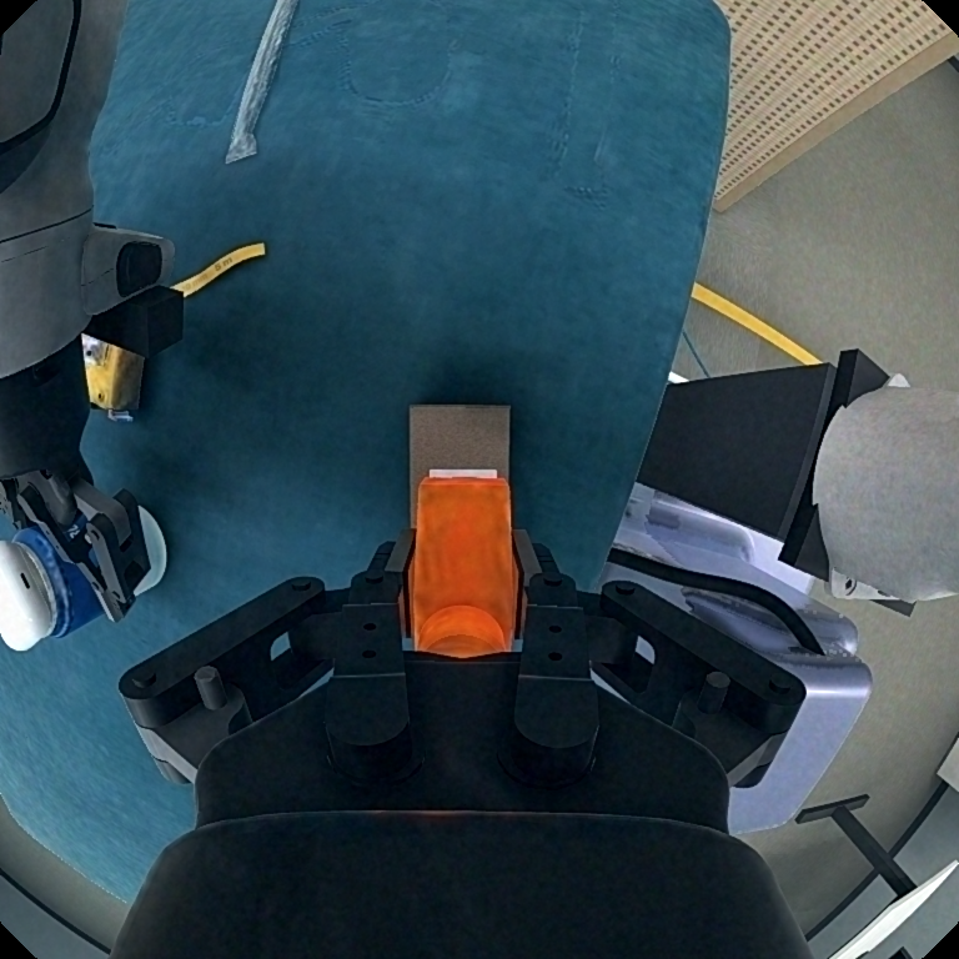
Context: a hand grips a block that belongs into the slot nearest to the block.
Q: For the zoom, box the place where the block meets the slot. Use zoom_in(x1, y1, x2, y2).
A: zoom_in(380, 400, 650, 670)
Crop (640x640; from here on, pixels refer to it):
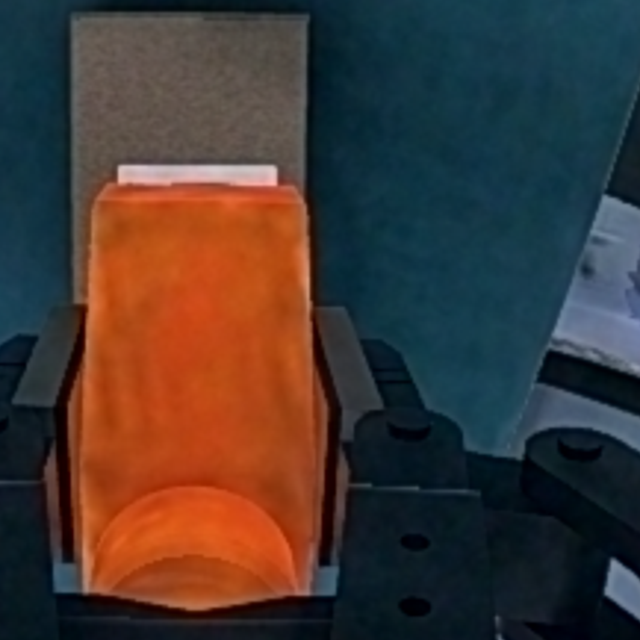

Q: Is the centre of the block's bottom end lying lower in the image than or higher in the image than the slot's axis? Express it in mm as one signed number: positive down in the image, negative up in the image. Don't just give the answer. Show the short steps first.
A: Leading end at [198, 373], slot at [196, 323]
Gap along the axis ≈ 61.4 mm
Pushed straight in, it lands at [198, 288]
Its miss has a component of 35.4 px up in the image
Scale that way ≈ 4.44 px/mm
Offset = 35.4 / 4.44 = 8.0 mm
=> -8.0
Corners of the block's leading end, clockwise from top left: [106, 182], [294, 185], [284, 543], [110, 542]
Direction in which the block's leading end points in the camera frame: [-0.03, -0.12, 0.99]
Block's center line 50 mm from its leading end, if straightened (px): [198, 501]
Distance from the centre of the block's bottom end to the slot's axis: 8.0 mm
